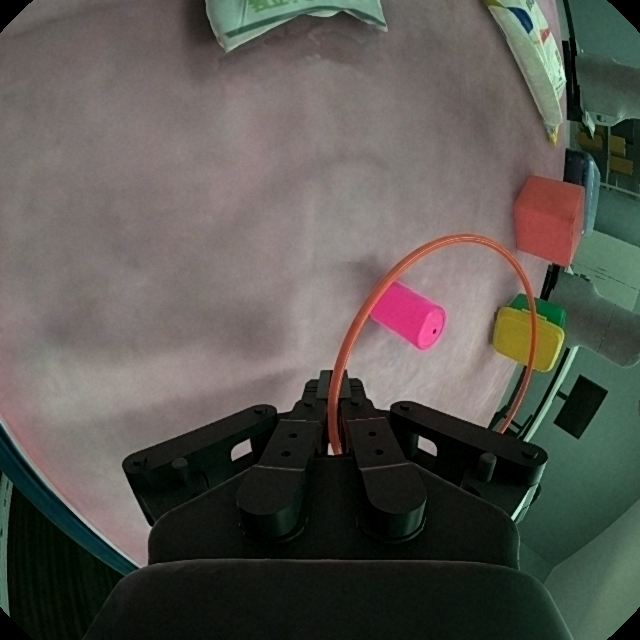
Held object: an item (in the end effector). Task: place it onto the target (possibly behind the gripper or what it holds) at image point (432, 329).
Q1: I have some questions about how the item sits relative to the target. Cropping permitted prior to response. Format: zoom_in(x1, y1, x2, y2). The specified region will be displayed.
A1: zoom_in(240, 150, 600, 510)
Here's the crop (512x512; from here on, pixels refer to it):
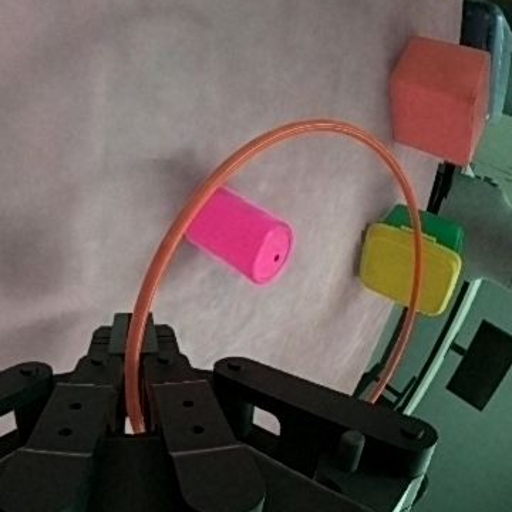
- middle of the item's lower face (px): [311, 328]
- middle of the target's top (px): [273, 255]
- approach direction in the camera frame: [-0.53, -0.40, 0.75]
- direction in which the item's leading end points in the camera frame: [-0.33, -0.20, 0.92]
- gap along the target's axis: 32.5 mm
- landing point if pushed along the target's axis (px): [247, 287]

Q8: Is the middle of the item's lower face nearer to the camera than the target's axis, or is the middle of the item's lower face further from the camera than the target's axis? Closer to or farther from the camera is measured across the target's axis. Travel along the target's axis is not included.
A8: nearer

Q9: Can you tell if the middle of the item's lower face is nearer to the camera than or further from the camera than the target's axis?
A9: nearer

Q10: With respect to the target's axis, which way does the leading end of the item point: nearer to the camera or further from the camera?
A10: further

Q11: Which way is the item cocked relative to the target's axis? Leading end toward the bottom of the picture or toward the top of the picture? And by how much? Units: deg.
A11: down, 5 deg
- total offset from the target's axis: 17.3 mm
